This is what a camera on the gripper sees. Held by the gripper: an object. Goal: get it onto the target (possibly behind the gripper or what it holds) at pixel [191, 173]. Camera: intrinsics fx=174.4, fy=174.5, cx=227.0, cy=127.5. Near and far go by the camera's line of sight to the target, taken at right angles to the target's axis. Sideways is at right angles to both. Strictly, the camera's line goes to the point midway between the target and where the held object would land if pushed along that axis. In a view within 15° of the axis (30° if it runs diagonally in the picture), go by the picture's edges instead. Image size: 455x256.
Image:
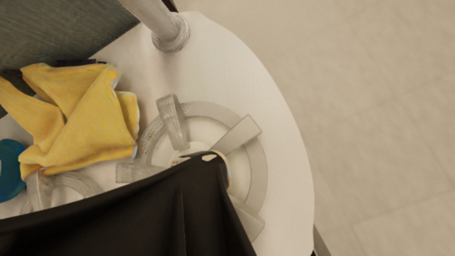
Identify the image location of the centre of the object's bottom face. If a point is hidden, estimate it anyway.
(215,171)

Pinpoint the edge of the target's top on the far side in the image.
(171,183)

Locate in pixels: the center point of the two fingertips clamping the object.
(199,171)

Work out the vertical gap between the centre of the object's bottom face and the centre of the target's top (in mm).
25.2

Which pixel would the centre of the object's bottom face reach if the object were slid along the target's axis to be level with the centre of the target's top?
(224,165)

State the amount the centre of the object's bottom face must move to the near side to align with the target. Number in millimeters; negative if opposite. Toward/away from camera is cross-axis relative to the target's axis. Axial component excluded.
-29.2

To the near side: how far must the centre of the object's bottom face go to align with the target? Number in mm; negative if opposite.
-29.2

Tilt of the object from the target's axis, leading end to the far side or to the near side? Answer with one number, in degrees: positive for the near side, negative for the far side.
28

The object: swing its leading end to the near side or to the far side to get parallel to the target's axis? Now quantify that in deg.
28° to the far side
